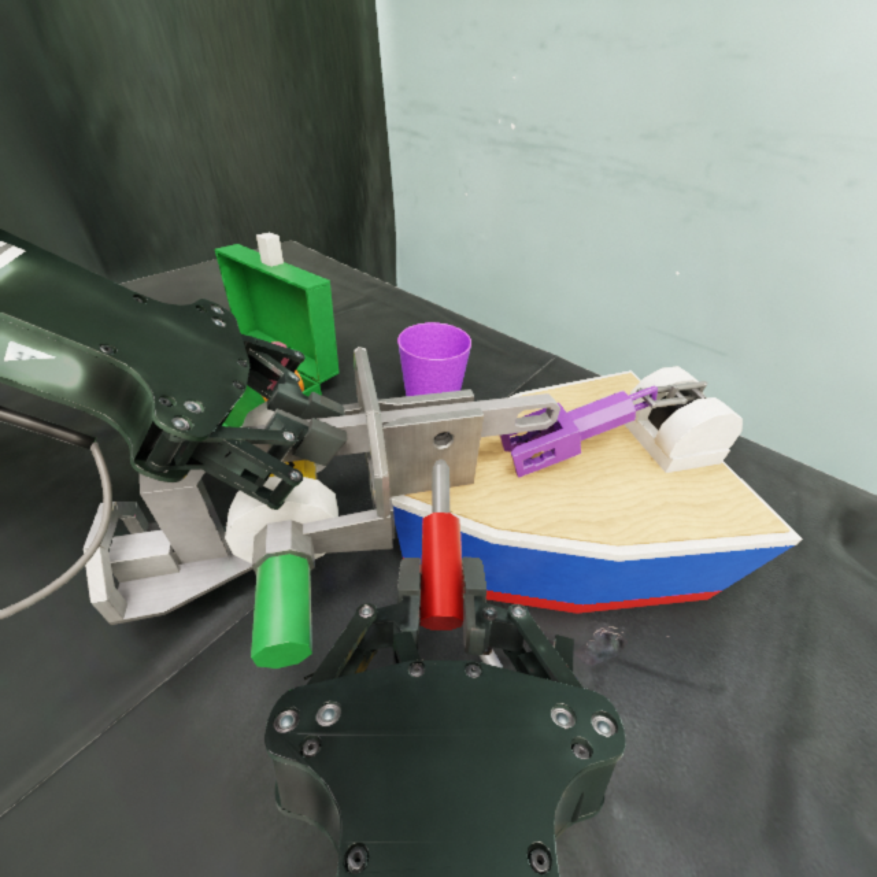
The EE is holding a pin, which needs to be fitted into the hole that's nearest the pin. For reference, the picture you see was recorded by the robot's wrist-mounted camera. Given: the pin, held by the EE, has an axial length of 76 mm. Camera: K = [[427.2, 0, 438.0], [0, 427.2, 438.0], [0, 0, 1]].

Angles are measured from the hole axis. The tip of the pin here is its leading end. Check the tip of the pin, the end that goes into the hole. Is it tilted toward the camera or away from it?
Toward the camera
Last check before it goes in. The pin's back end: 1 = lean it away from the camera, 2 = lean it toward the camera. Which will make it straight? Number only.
2
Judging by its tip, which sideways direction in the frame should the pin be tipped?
Left
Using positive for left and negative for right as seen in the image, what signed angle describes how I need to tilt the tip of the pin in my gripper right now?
14°
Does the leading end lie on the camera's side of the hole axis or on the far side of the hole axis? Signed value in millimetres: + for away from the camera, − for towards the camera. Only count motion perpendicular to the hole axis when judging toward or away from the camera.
2.0
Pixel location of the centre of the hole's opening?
[443, 440]
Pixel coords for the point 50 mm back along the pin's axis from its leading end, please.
[441, 557]
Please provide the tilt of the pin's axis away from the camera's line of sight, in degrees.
52°
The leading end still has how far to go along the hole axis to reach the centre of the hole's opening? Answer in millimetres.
11.4 mm
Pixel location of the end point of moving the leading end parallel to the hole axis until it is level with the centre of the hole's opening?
[435, 445]
